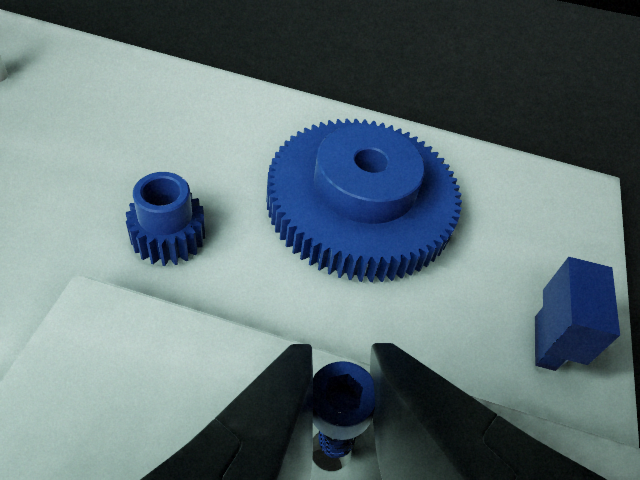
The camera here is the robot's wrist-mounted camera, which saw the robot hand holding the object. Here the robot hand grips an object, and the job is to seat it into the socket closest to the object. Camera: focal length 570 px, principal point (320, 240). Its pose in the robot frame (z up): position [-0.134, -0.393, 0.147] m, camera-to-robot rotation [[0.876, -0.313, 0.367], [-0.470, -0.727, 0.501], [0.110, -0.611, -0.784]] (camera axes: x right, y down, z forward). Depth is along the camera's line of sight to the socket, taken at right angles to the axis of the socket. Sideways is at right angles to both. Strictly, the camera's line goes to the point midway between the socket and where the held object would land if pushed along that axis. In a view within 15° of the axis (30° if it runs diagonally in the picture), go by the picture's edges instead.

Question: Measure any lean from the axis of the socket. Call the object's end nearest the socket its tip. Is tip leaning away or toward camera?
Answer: away
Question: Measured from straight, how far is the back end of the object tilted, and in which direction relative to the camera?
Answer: 4°, toward the camera
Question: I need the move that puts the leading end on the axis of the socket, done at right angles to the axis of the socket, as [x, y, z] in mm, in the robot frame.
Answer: [-1.5, -0.8, 0.0]
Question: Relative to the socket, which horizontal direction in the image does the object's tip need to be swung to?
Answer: Left
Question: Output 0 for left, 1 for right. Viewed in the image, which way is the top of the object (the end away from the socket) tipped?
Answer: 0
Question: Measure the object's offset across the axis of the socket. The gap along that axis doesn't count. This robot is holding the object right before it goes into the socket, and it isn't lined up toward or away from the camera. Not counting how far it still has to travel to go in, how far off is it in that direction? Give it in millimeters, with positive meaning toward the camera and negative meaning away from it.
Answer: -2 mm
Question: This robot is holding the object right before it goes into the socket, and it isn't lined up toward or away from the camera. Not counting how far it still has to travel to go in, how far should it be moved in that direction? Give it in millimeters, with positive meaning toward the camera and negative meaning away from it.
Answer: +2 mm
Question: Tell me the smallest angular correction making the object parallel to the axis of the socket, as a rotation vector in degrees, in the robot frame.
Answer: [1, 5, 0]
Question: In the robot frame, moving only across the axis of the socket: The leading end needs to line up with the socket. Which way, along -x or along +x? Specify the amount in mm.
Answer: -x, 2 mm
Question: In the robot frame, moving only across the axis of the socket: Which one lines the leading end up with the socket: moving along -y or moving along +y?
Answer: -y
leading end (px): (336, 439)
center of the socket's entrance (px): (330, 449)
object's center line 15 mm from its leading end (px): (339, 416)
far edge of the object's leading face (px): (342, 422)
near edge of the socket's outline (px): (323, 468)
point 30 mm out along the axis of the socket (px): (351, 395)
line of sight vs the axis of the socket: 19°
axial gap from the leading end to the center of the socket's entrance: 2 mm
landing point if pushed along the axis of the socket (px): (335, 443)
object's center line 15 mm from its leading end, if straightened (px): (346, 413)
